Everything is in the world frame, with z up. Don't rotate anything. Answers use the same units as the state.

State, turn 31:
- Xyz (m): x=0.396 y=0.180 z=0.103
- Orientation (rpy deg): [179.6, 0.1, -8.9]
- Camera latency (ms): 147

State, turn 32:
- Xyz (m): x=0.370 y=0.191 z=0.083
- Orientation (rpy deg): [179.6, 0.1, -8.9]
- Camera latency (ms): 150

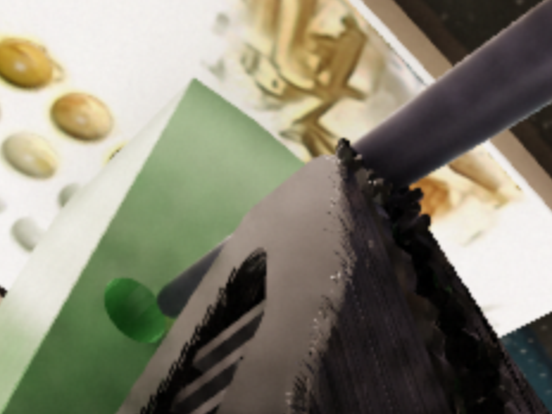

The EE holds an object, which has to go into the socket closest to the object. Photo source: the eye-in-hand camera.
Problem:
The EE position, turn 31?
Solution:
x=0.396 y=0.180 z=0.103
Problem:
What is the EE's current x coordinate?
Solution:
0.370
